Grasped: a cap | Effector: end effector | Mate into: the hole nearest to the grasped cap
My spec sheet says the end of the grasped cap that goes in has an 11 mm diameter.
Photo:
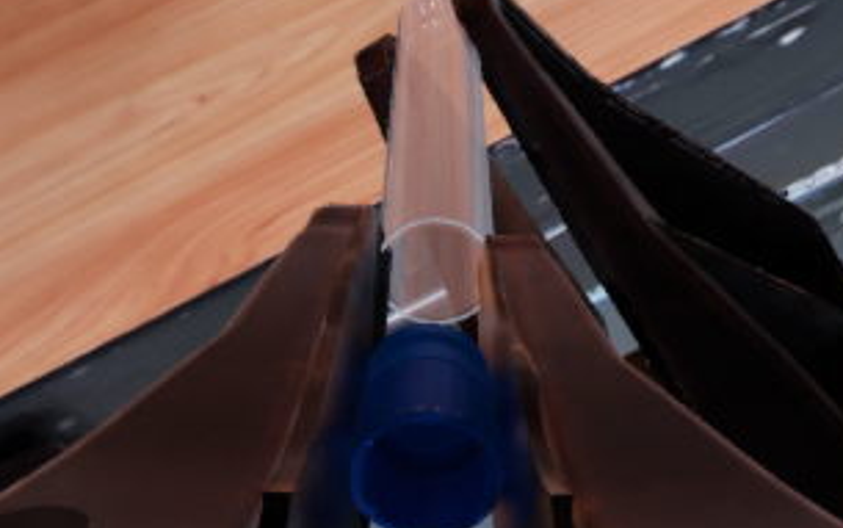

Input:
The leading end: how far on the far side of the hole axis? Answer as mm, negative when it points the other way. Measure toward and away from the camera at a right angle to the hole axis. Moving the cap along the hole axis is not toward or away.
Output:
2.7

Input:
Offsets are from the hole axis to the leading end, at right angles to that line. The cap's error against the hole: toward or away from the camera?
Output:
Away

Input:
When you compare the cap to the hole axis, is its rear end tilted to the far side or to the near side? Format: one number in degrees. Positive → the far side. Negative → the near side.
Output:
0

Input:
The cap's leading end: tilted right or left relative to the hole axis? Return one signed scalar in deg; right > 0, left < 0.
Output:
0

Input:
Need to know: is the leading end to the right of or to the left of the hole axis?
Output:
Left

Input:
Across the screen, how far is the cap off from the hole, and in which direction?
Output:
0.6 mm to the left

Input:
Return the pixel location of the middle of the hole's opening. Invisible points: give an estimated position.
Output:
[435, 272]

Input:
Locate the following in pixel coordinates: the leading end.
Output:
[428, 365]

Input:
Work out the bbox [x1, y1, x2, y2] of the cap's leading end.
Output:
[369, 314, 487, 414]

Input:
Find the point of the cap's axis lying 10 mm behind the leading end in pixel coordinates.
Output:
[427, 429]

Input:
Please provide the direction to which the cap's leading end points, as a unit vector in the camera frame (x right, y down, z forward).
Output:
[0.03, -0.41, 0.91]

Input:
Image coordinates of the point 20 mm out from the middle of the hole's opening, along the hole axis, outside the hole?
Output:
[434, 387]

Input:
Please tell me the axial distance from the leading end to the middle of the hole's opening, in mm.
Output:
12.4 mm

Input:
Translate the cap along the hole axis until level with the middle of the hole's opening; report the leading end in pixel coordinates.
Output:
[429, 295]
